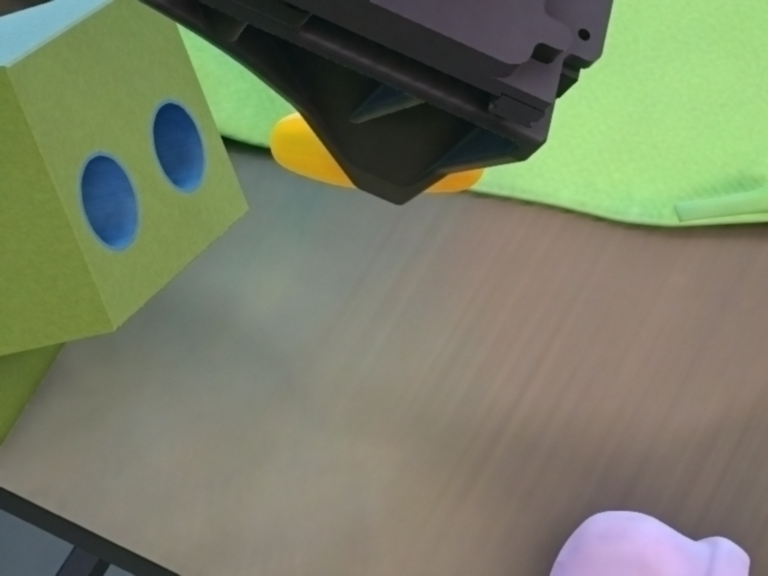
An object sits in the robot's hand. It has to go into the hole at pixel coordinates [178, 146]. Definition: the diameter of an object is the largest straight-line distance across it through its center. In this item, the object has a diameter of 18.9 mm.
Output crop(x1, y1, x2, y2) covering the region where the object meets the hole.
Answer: crop(130, 50, 400, 320)
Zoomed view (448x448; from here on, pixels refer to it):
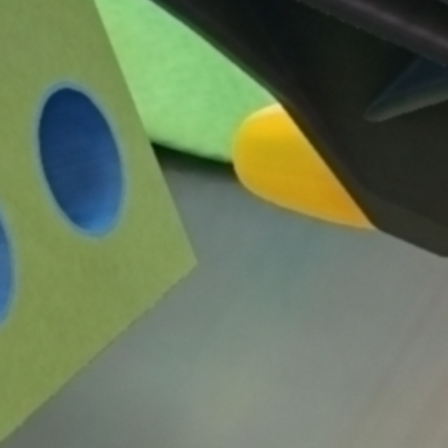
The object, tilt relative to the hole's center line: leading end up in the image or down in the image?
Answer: Up
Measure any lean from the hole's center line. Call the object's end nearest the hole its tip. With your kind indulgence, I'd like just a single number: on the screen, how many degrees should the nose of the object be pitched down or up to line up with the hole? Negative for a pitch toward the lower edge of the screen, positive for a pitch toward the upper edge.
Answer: -16°
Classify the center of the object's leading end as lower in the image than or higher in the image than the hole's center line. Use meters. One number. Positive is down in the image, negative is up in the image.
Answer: 0.0041
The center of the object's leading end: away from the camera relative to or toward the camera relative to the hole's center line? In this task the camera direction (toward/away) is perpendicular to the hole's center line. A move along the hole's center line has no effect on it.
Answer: Away
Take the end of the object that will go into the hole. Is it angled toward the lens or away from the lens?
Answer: Toward the lens
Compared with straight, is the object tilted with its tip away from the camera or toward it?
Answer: It's tilted with its tip toward the camera.
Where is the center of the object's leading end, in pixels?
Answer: (237, 150)
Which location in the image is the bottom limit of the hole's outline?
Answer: (99, 230)
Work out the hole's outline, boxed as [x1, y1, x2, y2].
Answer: [38, 87, 121, 231]
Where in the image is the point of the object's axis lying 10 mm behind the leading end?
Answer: (305, 154)
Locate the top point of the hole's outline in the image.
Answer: (62, 88)
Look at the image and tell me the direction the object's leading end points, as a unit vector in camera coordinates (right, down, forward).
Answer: [-0.93, -0.08, 0.35]
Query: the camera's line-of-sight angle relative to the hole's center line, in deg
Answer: 58°
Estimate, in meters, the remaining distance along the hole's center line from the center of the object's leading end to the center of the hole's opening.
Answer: 0.0173 m
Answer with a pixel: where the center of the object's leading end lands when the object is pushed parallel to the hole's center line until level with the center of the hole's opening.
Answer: (131, 177)
